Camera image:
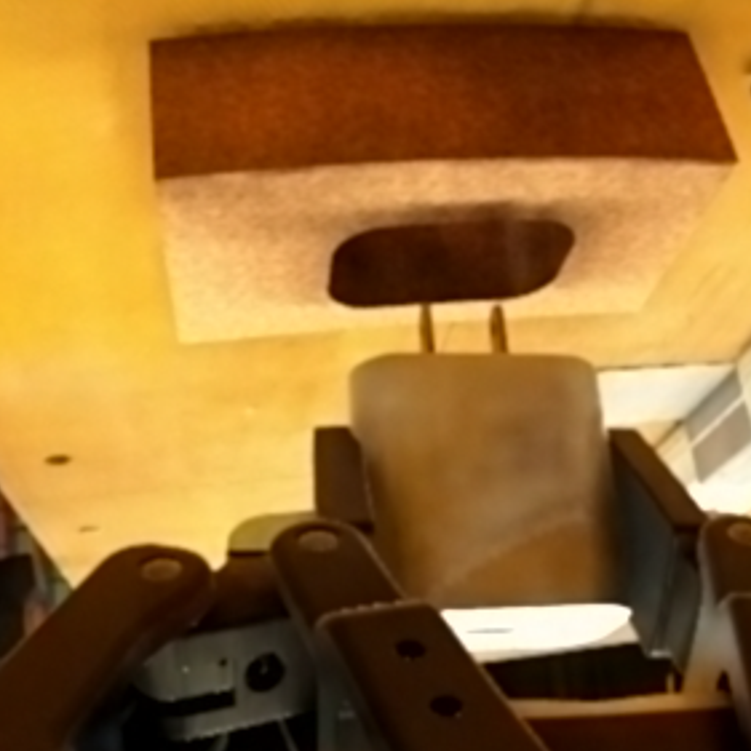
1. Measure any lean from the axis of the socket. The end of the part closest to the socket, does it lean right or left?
It leans right.
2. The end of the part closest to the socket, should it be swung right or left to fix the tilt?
It should be swung left.
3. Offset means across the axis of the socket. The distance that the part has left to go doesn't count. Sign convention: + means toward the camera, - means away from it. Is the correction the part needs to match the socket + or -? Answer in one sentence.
The correction is +.
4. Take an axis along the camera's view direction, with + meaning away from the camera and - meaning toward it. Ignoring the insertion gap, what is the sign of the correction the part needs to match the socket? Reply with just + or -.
-
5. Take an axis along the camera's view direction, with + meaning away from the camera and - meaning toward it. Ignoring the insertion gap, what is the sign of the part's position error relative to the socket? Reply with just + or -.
+
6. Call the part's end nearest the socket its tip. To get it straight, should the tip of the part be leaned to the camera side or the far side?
Lean it 3.6° to the camera side.
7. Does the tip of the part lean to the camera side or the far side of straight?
It leans to the far side, by 3.6°.
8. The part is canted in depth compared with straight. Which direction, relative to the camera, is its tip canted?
Away from the camera
